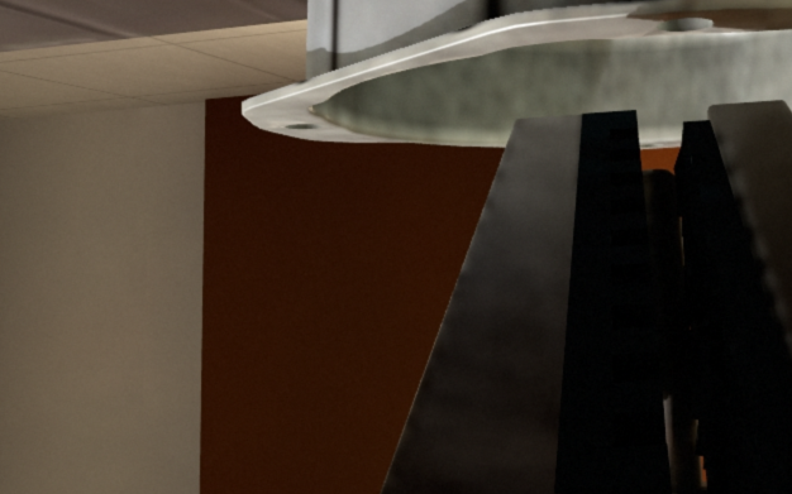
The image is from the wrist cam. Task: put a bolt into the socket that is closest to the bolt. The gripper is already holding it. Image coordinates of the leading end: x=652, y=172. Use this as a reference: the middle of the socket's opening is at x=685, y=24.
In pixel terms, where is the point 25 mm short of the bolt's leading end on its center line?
x=676, y=491
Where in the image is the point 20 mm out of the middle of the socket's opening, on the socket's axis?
x=701, y=272
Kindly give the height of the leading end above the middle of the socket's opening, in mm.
11.6 mm
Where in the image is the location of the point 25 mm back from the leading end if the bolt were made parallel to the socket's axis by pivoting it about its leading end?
x=670, y=485
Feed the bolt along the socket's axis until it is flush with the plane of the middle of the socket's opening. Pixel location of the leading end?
x=644, y=36
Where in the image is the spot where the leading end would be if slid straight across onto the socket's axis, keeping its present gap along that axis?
x=694, y=166
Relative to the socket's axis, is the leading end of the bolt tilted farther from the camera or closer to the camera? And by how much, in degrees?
farther, 5°
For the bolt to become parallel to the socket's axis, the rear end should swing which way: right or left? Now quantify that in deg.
left, 1°
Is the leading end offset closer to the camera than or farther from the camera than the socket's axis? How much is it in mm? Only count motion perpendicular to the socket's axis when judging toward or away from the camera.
farther, 3.4 mm
